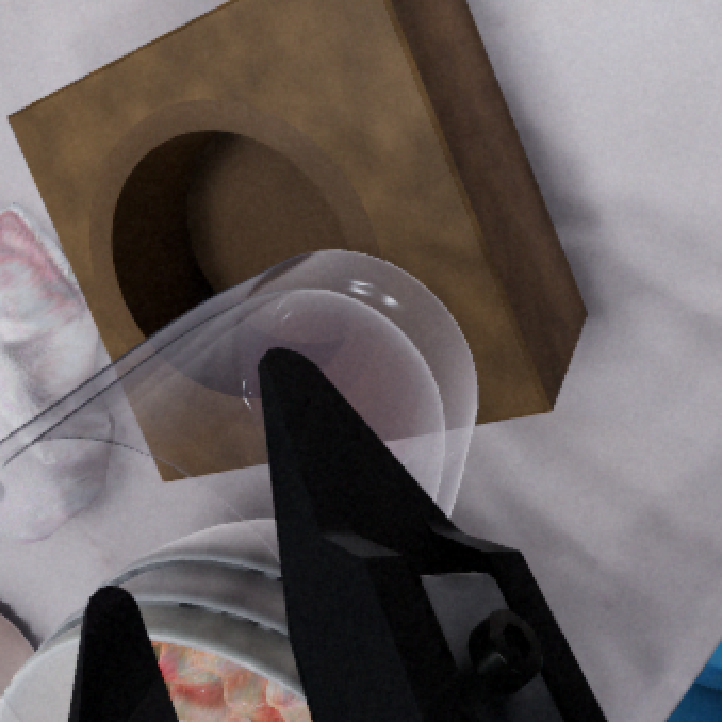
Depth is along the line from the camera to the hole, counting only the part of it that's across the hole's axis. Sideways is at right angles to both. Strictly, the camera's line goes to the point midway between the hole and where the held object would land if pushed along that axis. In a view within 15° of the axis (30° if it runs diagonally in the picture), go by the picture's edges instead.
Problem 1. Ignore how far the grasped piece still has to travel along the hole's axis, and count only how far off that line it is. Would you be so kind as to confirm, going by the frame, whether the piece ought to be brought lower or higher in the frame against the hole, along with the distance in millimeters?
Higher, 31 mm
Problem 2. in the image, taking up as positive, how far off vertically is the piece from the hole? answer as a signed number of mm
-31 mm
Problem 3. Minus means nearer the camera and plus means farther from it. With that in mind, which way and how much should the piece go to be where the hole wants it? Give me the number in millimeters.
+9 mm
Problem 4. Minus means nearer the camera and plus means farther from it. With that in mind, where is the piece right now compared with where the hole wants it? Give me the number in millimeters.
-9 mm
